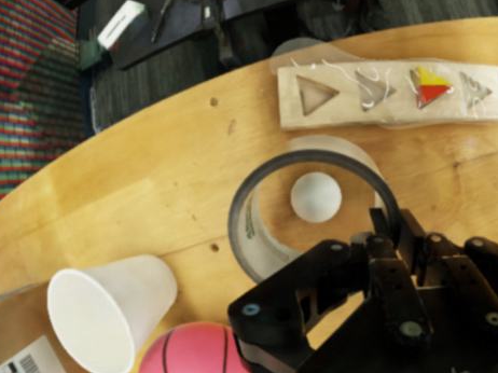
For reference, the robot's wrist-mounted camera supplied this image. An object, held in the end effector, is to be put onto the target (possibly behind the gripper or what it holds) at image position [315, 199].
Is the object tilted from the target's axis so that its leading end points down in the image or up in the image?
up
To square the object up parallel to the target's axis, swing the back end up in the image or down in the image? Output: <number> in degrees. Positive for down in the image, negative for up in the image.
-16
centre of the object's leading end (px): x=315, y=201
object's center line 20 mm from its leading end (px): x=313, y=213
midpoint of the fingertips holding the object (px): x=387, y=222
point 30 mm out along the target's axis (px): x=315, y=202
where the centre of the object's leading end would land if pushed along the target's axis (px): x=315, y=199
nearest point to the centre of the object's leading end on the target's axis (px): x=315, y=201
